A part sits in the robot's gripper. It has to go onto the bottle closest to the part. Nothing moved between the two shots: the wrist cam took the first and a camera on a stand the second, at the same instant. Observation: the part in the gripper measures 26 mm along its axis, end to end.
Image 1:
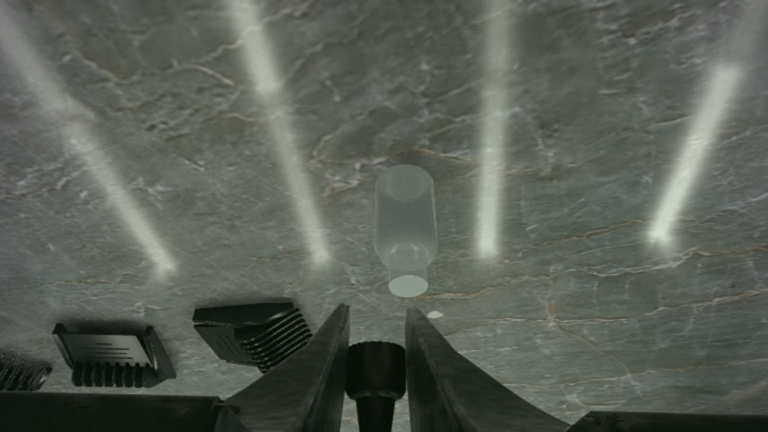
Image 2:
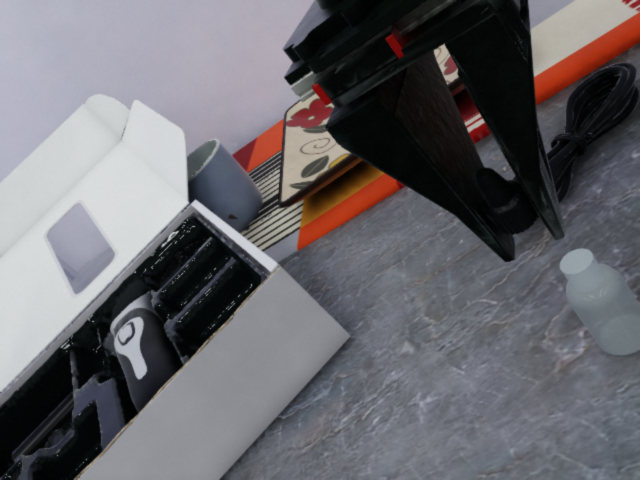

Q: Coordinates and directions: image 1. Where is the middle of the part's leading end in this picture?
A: (375, 349)

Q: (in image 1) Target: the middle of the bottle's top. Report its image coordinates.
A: (408, 286)

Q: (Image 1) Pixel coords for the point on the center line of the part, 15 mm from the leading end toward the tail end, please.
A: (375, 409)

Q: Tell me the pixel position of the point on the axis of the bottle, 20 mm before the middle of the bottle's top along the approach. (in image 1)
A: (410, 347)

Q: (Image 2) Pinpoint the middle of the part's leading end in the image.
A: (517, 216)

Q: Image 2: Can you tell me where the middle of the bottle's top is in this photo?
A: (575, 261)

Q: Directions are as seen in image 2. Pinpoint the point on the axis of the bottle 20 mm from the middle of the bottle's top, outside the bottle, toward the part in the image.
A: (549, 222)

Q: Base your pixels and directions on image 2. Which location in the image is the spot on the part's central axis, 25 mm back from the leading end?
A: (482, 173)

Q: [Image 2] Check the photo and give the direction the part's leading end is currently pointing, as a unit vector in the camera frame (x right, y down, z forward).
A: [0.64, 0.52, 0.57]

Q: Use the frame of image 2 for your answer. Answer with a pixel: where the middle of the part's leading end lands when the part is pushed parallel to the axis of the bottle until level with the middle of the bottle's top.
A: (548, 260)

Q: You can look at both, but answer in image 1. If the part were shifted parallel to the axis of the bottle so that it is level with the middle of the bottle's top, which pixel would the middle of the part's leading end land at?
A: (376, 275)

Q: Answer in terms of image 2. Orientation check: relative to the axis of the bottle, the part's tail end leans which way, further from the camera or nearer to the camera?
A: nearer

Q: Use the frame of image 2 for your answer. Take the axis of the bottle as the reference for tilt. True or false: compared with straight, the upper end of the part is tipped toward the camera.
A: True

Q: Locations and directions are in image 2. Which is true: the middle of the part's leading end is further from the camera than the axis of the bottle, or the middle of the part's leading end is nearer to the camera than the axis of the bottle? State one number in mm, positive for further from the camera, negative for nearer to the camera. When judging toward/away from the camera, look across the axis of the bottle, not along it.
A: 7.8

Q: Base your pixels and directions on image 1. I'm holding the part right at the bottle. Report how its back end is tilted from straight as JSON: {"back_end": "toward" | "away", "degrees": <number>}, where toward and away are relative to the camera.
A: {"back_end": "away", "degrees": 11}
